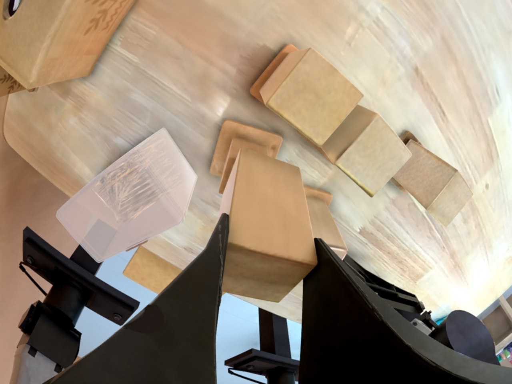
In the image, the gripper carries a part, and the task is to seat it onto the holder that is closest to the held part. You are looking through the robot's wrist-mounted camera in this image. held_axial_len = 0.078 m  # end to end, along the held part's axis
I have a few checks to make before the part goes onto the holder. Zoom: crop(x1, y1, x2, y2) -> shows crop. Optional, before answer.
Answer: crop(160, 110, 380, 330)
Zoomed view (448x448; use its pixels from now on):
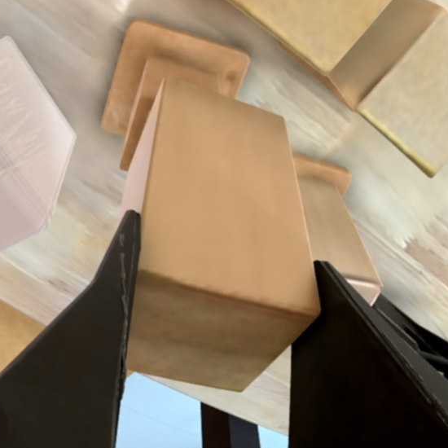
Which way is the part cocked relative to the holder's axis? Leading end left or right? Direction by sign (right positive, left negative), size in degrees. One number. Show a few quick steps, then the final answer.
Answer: Leading end at (203, 145)
50 mm back along its center line: (200, 255)
If it were straight, that would be at (210, 233)
The difference has a component of 10.4 px left
At about 3.81 px/mm, that's 10.4 / 3.81 = 2.7 mm
Its back end leans asin(2.7 / 50) = 3° that way, so its leading end points right
Answer: 3
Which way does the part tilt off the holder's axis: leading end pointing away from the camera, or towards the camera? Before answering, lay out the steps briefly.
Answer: Leading end at (203, 145)
50 mm back along its center line: (200, 255)
If it were straight, that would be at (210, 233)
The difference has a component of 22.6 px away from the camera
At about 2.98 px/mm, that's 22.6 / 2.98 = 7.6 mm
Its back end leans asin(7.6 / 50) = 9° that way, so its leading end points towards the camera
Answer: towards
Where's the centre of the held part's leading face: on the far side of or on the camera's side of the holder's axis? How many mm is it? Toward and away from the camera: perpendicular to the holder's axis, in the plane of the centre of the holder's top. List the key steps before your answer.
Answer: Leading end at (203, 145), holder at (171, 145)
Gap along the axis ≈ 6.3 mm
Pushed straight on, it lands at (202, 137)
Its miss has a component of 7.4 px towards the camera
Scale that way ≈ 2.52 px/mm
Offset = 7.4 / 2.52 = 2.9 mm
Answer: 2.9 mm to the camera's side
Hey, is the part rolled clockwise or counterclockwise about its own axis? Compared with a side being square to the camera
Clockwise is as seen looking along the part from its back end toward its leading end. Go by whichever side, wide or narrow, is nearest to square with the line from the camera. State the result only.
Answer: clockwise
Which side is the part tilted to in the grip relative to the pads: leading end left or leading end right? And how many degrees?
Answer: 1 deg left
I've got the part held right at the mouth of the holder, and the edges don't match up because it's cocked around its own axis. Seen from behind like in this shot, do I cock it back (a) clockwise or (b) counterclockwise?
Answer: b
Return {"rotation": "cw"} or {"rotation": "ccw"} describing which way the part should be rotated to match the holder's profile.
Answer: {"rotation": "ccw"}
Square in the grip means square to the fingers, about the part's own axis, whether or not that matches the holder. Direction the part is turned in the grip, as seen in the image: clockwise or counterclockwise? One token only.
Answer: clockwise
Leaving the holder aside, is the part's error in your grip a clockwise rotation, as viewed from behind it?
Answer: Yes
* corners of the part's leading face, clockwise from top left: (164, 74), (286, 116), (235, 205), (127, 172)
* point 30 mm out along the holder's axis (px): (169, 190)
